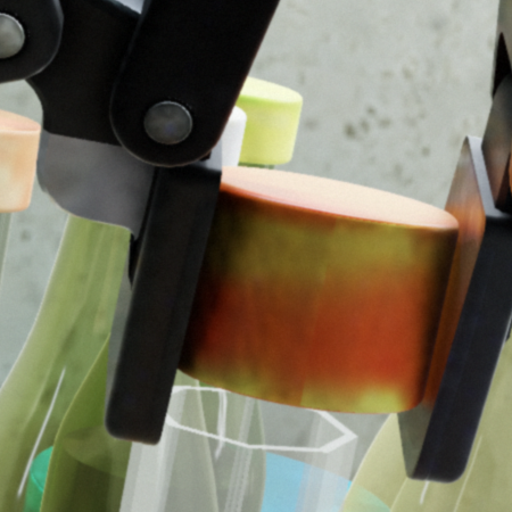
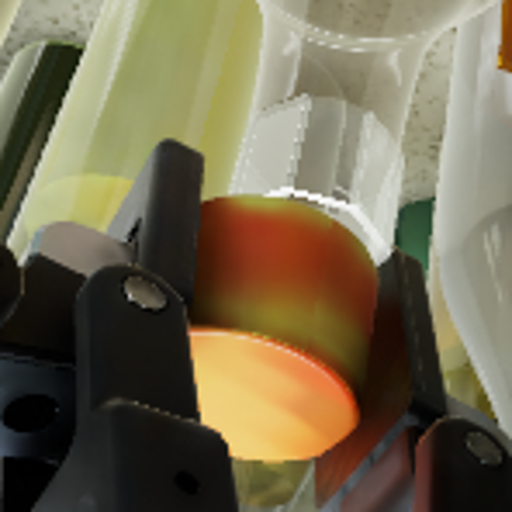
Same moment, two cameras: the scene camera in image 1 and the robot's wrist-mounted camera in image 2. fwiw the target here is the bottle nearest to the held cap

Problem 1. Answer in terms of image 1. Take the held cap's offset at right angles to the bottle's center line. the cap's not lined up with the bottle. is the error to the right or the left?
to the right

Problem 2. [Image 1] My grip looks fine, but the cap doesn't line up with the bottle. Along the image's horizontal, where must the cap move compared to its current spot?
To the left of it.

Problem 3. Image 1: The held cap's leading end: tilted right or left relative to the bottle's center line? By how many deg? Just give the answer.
0°

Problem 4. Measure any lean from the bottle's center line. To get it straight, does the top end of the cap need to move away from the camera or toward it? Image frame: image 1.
Toward

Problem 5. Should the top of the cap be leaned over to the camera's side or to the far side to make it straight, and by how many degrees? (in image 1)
To the camera's side, 2 degrees.
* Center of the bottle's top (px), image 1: (250, 418)
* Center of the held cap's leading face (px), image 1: (294, 380)
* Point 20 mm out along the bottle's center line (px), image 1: (282, 255)
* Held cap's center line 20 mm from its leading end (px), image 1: (326, 216)
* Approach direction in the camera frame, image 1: [-0.22, 0.96, 0.18]
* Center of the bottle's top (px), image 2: (301, 249)
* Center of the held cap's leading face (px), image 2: (269, 264)
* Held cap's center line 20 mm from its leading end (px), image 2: (241, 384)
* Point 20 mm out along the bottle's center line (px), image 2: (278, 361)
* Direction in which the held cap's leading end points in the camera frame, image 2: [0.22, -0.78, 0.58]
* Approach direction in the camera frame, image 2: [0.20, -0.77, 0.61]
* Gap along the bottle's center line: 5.4 mm
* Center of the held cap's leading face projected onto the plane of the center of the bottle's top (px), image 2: (276, 236)
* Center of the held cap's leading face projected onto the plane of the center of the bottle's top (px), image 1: (286, 423)

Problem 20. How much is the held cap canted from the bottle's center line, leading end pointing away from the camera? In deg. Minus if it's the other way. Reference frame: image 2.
-2
